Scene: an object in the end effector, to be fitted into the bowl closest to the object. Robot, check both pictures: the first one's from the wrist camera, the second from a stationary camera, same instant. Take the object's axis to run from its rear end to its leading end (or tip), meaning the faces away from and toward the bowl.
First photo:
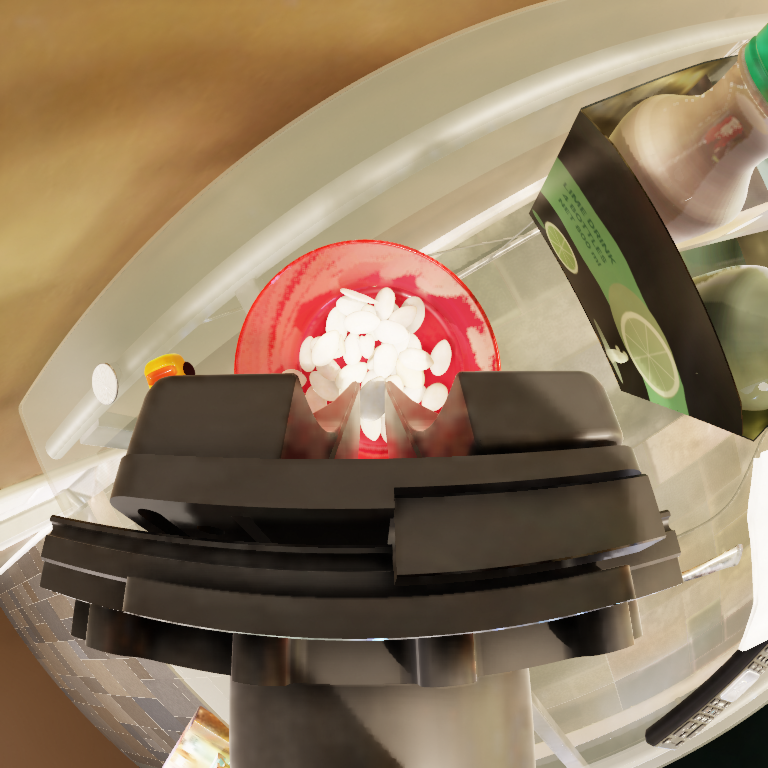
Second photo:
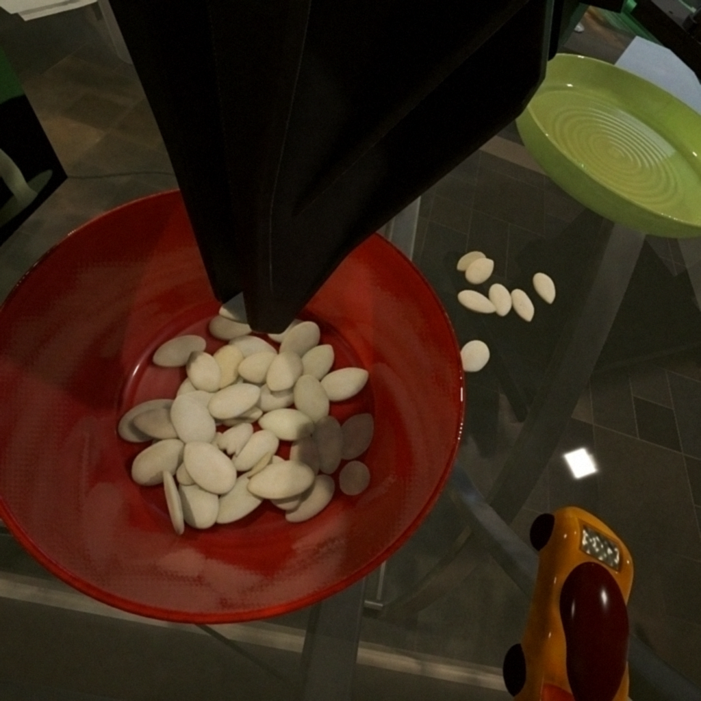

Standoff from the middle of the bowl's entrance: 2.9 mm
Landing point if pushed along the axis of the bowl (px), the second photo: (257, 313)
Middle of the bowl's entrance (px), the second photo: (256, 346)
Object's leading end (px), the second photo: (257, 307)
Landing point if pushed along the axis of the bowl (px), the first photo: (375, 397)
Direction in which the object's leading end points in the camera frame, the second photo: [-0.20, 0.51, 0.83]

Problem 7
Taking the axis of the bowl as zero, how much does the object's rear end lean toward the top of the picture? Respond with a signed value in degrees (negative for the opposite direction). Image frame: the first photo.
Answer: -2.4
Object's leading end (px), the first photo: (373, 398)

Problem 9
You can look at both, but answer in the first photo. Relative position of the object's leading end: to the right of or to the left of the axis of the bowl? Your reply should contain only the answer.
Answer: Right

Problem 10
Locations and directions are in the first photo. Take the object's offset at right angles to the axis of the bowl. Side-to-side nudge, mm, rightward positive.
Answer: -7.5 mm
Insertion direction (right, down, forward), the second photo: [-0.22, 0.44, 0.87]

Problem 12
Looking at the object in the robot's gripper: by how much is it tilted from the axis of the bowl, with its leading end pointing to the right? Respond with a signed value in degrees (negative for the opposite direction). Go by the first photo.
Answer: -4.0

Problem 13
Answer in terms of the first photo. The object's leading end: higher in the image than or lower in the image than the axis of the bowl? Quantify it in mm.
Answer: Lower, 6.8 mm

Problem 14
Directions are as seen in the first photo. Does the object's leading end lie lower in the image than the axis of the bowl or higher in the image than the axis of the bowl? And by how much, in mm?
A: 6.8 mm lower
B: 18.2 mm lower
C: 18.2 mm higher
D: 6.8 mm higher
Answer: A
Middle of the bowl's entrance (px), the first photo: (357, 380)
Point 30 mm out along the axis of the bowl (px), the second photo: (256, 275)
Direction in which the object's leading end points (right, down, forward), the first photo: [0.10, -0.16, 0.98]

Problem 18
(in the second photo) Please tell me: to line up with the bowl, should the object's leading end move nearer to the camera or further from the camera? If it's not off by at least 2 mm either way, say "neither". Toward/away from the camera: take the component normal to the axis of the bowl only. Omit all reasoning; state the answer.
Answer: Nearer

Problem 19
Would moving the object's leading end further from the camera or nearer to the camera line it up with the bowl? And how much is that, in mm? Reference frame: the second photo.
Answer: Nearer, 10.2 mm
